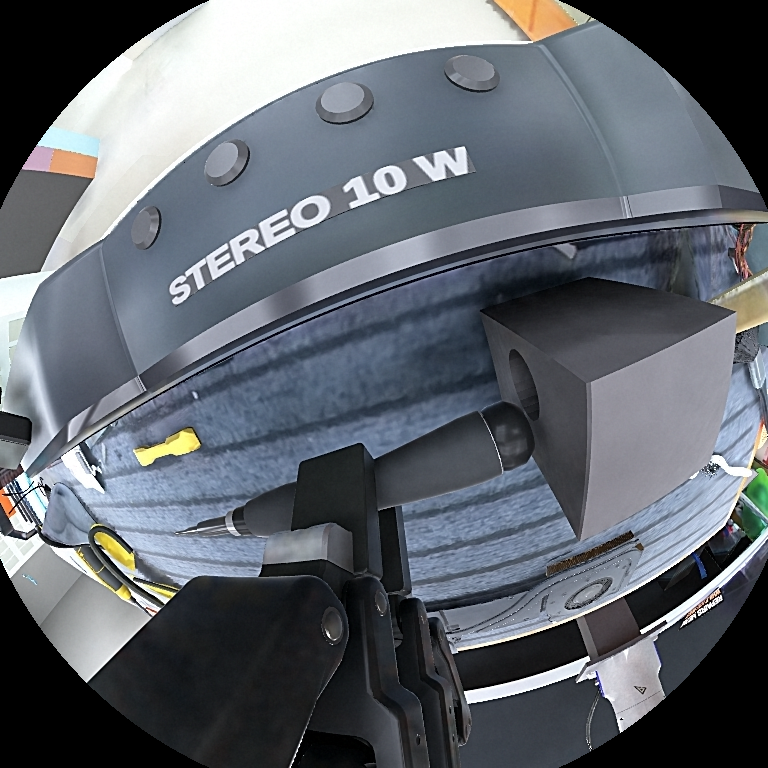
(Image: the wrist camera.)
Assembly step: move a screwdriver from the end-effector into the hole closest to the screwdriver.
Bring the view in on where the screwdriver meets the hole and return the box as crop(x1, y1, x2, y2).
crop(350, 280, 640, 570)
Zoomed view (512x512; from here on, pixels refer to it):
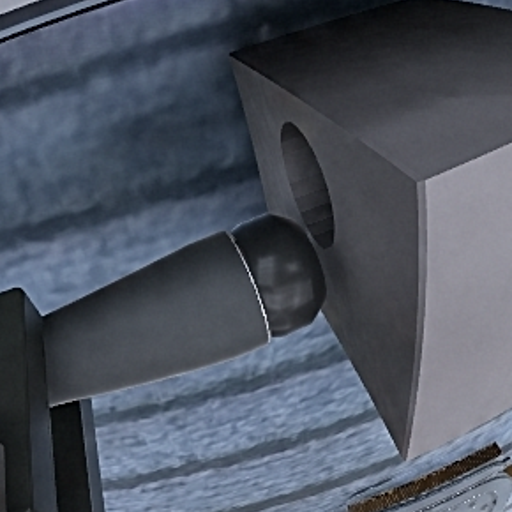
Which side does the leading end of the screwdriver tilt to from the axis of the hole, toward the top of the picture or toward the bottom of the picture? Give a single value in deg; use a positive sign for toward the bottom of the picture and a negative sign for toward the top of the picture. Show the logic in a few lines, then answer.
Leading end at (313, 257)
30 mm back along its center line: (152, 324)
If it were straight, that would be at (149, 311)
The difference has a component of 12.7 px toward the bottom of the picture
At about 5.77 px/mm, that's 12.7 / 5.77 = 2.2 mm
Its tail end leans asin(2.2 / 30) = 4° that way, so its leading end points toward the top of the picture
Final answer: -4
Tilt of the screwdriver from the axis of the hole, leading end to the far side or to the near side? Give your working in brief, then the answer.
If it were straight, the screwdriver would be seen about 76° from end-on
It's seen about 74° from end-on
Its tail end leans 76 - 74 = 2° to the near side, so its leading end points to the far side
Final answer: Far side
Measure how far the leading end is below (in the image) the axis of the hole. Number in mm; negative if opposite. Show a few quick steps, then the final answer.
Leading end at (313, 257), hole at (306, 185)
Gap along the axis ≈ 3.2 mm
Pushed straight in, it lands at (329, 251)
Its miss has a component of 69.3 px toward the bottom of the picture
Scale that way ≈ 5.73 px/mm
Offset = 69.3 / 5.73 = 12.1 mm
Final answer: 12.1
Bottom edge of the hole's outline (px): (327, 250)
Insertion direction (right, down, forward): [0.93, -0.31, -0.18]
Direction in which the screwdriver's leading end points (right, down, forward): [0.92, -0.38, -0.12]
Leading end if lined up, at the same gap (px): (290, 191)
